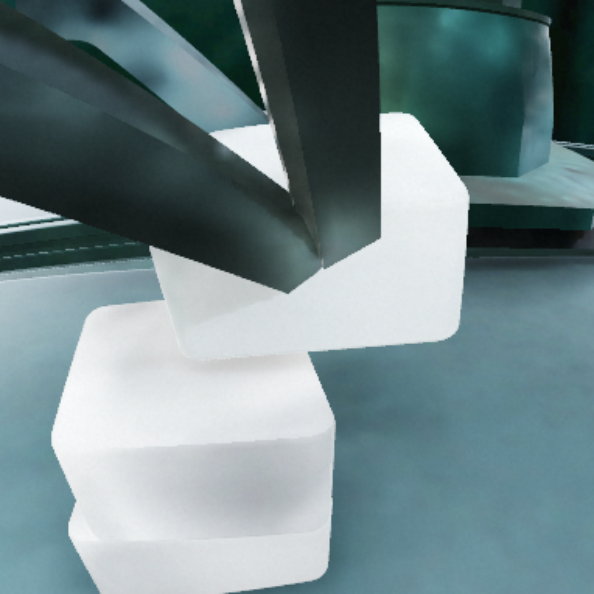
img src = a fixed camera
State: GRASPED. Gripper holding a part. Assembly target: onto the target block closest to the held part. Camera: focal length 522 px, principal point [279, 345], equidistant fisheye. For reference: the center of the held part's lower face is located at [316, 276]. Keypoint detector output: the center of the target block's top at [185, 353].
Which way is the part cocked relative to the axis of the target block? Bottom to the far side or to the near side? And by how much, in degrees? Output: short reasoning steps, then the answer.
If it were straight, the part would be seen about 64° from end-on
It's seen about 58° from end-on
Its rear end leans 64 - 58 = 6° to the near side, so its bottom points to the far side
Answer: 6 deg to the far side

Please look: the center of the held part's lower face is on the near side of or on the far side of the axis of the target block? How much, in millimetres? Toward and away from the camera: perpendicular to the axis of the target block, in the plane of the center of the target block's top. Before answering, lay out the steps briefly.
Bottom at [316, 276], target block at [185, 353]
Gap along the axis ≈ 7.2 mm
Pushed straight on, it lands at [316, 313]
Its miss has a component of 30.6 px to the far side
Scale that way ≈ 3.18 px/mm
Offset = 30.6 / 3.18 = 9.6 mm
Answer: 9.6 mm to the far side

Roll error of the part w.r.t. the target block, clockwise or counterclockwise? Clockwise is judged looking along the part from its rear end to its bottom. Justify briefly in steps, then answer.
Across its bottom, its midline runs from [197, 287] to [436, 266]
Matched to the target block, that would run from [195, 299] to [430, 255]
So it's rolled about 11° clockwise
Answer: clockwise

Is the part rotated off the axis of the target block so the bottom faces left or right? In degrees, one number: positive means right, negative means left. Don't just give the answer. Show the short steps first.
Bottom at [316, 276]
10 mm back along its center line: [311, 222]
If it were straight, that would be at [316, 219]
The difference has a component of 6.0 px left
At about 6.29 px/mm, that's 6.0 / 6.29 = 1.0 mm
Its rear end leans asin(1.0 / 10) = 6° that way, so its bottom points right
Answer: +6

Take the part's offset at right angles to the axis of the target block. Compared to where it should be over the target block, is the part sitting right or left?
right

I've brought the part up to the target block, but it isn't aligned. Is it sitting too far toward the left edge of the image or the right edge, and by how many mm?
The right edge, 22.1 mm

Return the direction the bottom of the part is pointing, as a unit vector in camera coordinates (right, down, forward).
[0.12, 0.77, 0.63]
